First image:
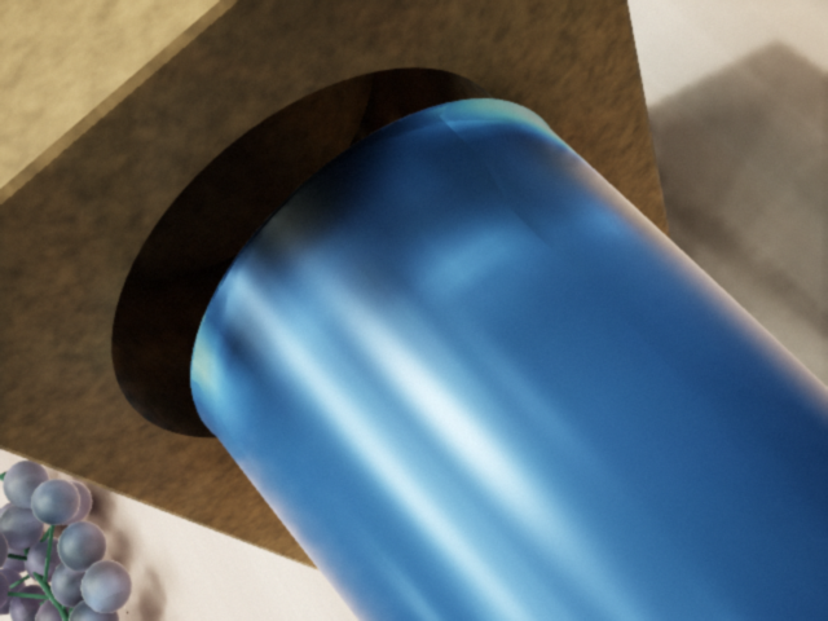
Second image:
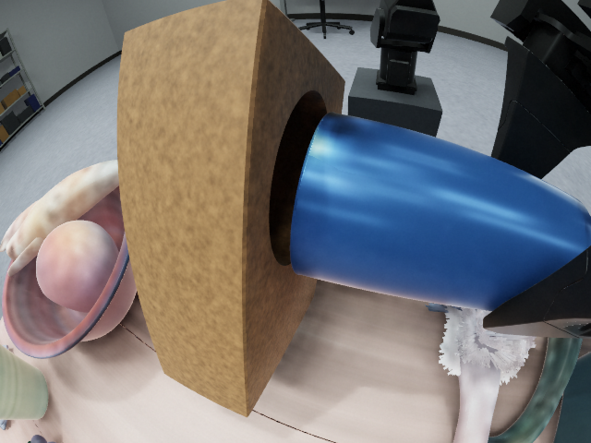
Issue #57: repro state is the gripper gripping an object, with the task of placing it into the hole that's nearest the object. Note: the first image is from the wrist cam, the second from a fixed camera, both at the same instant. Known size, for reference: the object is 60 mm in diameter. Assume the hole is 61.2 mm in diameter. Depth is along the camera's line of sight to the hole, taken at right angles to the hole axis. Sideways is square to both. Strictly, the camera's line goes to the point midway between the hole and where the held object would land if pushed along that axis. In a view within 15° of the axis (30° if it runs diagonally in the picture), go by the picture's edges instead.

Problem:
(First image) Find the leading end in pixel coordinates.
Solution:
[387, 286]
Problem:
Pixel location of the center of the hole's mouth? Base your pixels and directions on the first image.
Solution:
[333, 272]
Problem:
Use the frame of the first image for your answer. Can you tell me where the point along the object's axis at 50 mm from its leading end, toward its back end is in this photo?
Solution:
[650, 574]
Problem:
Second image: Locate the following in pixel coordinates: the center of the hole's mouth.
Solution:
[306, 179]
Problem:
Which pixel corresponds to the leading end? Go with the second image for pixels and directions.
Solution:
[318, 193]
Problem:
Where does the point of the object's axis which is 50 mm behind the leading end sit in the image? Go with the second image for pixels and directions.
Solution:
[450, 225]
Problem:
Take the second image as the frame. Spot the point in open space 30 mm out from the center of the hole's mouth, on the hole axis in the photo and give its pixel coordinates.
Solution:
[392, 196]
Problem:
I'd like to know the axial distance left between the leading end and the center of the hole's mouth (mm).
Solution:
3.8 mm
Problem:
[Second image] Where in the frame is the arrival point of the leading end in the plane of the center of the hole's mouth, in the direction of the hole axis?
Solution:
[308, 192]
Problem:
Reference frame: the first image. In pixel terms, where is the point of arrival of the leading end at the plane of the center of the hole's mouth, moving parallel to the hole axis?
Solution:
[371, 268]
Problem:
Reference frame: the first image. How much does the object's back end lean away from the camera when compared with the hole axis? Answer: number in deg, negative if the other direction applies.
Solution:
1
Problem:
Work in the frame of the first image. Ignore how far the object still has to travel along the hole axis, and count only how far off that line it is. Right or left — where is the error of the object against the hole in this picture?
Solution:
Right
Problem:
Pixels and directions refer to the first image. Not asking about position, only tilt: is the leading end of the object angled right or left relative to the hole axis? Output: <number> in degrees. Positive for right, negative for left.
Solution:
-1
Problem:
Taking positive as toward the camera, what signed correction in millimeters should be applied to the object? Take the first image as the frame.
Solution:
+5.5 mm
